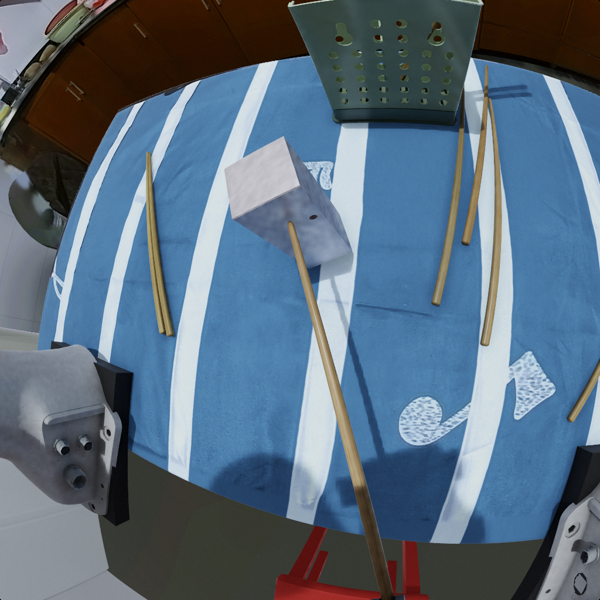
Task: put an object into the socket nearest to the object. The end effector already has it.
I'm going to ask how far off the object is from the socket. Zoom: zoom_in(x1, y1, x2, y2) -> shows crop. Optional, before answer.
zoom_in(230, 190, 330, 290)
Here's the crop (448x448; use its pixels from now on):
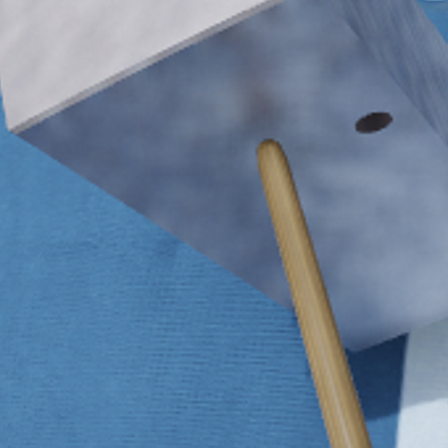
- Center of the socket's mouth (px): x=373, y=122
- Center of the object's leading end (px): x=267, y=143
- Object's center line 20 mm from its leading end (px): x=305, y=279
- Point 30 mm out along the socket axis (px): x=437, y=326
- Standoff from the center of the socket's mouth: 1.8 mm
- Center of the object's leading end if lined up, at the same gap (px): x=377, y=133
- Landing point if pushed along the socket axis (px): x=264, y=132
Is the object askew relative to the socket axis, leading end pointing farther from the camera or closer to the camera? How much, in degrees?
1 degree farther
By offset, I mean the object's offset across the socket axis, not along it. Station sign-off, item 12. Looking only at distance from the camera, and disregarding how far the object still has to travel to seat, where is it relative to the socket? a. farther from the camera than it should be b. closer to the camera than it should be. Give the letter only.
b
